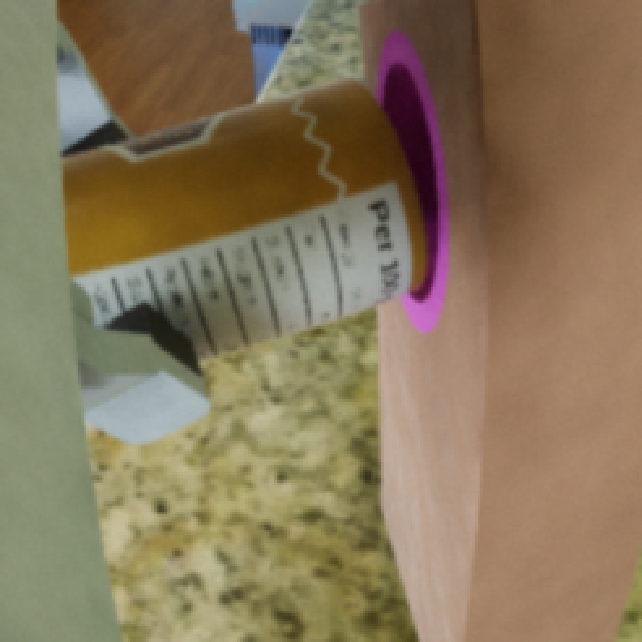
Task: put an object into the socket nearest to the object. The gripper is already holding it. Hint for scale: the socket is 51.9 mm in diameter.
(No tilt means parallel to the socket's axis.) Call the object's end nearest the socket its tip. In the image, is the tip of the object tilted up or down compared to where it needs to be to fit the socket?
up

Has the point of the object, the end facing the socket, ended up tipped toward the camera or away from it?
Away from it
